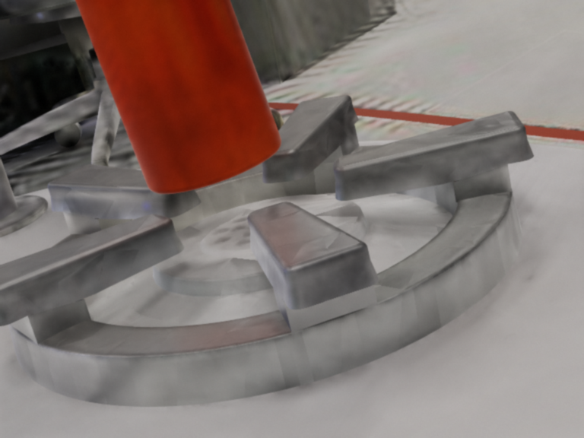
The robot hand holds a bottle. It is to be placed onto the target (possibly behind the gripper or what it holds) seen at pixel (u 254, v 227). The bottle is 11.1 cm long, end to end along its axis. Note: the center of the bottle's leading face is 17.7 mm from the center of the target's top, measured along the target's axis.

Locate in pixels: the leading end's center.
x=216, y=167

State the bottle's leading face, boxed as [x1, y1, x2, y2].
[150, 140, 283, 196]

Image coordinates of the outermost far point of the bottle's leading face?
x=213, y=152

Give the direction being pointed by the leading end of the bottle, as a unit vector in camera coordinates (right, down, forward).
[0.31, 0.90, 0.29]

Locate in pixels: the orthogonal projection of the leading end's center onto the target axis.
x=238, y=163

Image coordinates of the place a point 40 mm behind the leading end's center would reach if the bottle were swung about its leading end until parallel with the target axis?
x=175, y=12

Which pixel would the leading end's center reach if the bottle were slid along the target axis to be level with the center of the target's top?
x=233, y=230

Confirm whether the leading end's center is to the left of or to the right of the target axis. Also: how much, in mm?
left, 6 mm

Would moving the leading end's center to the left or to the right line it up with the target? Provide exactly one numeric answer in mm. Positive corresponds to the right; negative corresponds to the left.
6

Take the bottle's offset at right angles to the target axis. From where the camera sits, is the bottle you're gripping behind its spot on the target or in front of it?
Behind

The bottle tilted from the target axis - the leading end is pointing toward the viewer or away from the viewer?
toward

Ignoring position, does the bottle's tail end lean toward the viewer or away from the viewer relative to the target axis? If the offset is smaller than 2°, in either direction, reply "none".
away
